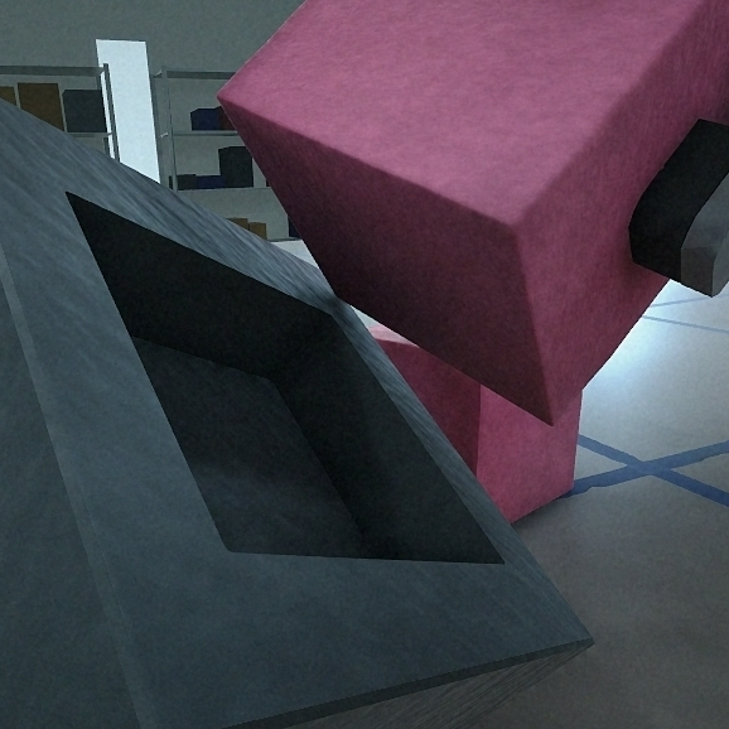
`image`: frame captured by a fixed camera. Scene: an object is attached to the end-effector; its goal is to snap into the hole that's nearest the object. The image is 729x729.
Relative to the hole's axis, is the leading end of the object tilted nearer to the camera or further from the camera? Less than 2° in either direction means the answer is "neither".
nearer
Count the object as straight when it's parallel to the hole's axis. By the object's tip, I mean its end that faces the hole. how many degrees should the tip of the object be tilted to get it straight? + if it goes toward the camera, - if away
-28°
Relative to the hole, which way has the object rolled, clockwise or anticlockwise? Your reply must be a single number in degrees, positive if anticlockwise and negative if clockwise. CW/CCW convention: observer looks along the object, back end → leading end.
3
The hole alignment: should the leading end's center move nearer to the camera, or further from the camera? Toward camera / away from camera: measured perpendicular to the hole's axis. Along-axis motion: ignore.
nearer
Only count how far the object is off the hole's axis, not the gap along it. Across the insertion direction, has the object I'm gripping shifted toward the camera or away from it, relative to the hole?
It has shifted away from the camera.
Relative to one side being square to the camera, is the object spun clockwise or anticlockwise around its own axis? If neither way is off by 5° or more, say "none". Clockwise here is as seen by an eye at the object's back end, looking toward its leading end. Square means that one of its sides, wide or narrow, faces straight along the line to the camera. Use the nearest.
clockwise
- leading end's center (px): (394, 275)
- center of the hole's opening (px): (299, 389)
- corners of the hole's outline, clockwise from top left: (64, 189), (331, 314), (506, 563), (227, 560)
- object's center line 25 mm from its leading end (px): (484, 171)
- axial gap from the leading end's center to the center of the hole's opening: 1.9 cm
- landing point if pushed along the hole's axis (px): (324, 350)
